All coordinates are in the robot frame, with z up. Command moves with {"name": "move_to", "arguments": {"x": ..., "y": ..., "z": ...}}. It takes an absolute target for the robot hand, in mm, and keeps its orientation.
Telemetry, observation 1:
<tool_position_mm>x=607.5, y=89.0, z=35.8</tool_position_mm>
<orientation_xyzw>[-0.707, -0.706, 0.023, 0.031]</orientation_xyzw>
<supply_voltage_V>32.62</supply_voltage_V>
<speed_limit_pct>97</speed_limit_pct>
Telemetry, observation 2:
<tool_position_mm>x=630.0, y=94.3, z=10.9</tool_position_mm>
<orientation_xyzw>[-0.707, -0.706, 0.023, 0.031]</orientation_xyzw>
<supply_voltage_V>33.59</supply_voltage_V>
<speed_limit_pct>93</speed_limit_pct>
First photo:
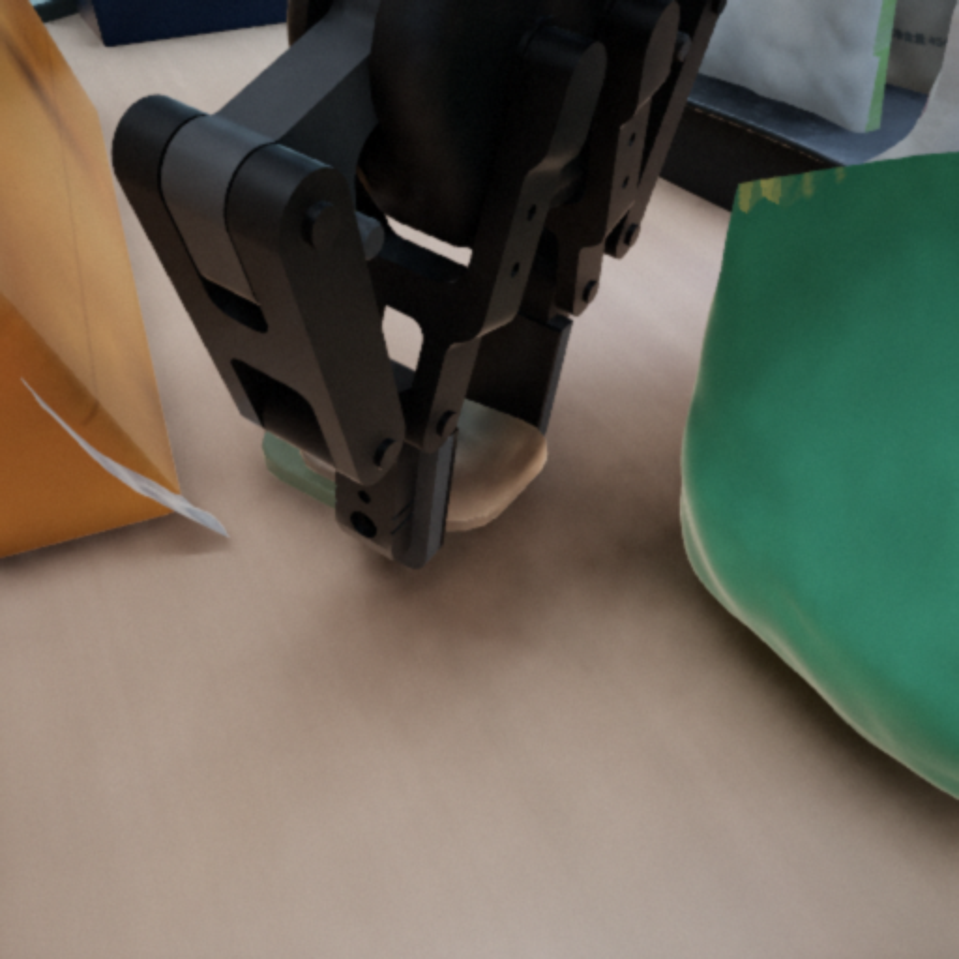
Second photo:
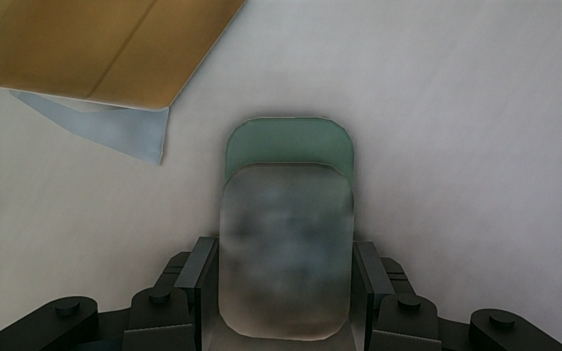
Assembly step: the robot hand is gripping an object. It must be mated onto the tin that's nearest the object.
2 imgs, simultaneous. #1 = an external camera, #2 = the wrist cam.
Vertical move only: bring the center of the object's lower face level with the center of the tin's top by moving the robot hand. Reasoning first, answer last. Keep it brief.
Now at x=630.0, y=94.3, z=10.9
Move by x=0.0, y=0.0, z=-4.1
x: 630.0 + 0.0 = 630.0
y: 94.3 + 0.0 = 94.3
z: 10.9 - 4.1 = 6.8
Answer: {"name": "move_to", "arguments": {"x": 630.0, "y": 94.3, "z": 6.8}}

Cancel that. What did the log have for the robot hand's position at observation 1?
x=607.5, y=89.0, z=35.8
